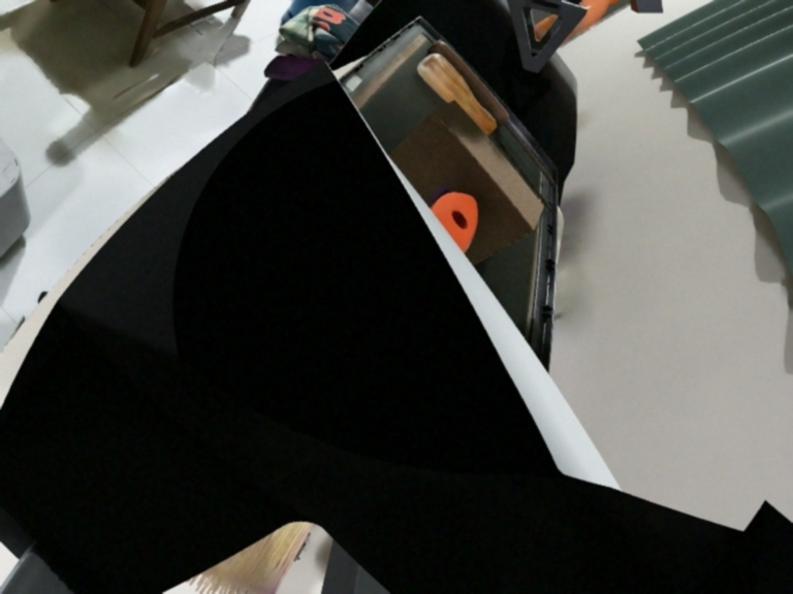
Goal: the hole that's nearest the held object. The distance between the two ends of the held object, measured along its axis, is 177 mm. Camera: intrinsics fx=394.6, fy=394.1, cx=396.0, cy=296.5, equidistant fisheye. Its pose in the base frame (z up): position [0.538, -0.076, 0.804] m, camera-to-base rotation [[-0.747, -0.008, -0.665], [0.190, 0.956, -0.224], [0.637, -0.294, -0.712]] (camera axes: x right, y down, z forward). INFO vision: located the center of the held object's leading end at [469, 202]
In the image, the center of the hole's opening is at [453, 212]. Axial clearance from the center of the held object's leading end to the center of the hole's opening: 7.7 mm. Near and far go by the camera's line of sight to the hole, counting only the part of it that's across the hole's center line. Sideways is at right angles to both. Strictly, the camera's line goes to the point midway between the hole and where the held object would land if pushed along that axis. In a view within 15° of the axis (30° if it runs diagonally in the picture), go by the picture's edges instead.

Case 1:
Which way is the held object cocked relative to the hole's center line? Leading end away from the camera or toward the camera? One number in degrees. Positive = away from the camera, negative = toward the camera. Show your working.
Leading end at [469, 202]
20 mm back along its center line: [453, 221]
If it were straight, that would be at [454, 221]
The difference has a component of 0.6 px away from the camera
At about 1.91 px/mm, that's 0.6 / 1.91 = 0.3 mm
Its back end leans asin(0.3 / 20) = 1° that way, so its leading end points toward the camera
Answer: -1
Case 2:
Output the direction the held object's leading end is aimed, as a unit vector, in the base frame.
[-0.79, -0.61, 0.02]
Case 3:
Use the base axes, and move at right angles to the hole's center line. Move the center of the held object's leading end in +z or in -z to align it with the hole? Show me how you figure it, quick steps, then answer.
Move right ≈ -3.1 mm, along [-0.59, 0.75, 0.29]
Move away from the camera ≈ 15.3 mm, along [-0.18, 0.23, -0.96]
z: -3.1 × 0.29 + 15.3 × -0.96 = -15.6 mm
Answer: -z
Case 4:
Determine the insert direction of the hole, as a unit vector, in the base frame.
[-0.78, -0.62, 0.00]
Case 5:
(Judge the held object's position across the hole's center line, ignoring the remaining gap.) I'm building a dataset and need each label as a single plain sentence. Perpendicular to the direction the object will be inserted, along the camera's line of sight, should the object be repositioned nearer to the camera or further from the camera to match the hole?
It should be repositioned further from the camera.
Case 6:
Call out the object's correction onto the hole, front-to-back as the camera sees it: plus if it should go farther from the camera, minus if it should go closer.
+15.3 mm
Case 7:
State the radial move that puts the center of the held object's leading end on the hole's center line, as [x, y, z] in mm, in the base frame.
[-0.9, 1.2, -15.5]
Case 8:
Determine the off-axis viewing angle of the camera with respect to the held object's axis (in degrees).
32°
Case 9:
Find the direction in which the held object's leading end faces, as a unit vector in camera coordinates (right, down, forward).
[0.49, -0.58, 0.65]
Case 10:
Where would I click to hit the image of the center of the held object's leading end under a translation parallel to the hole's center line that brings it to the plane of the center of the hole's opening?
[474, 196]
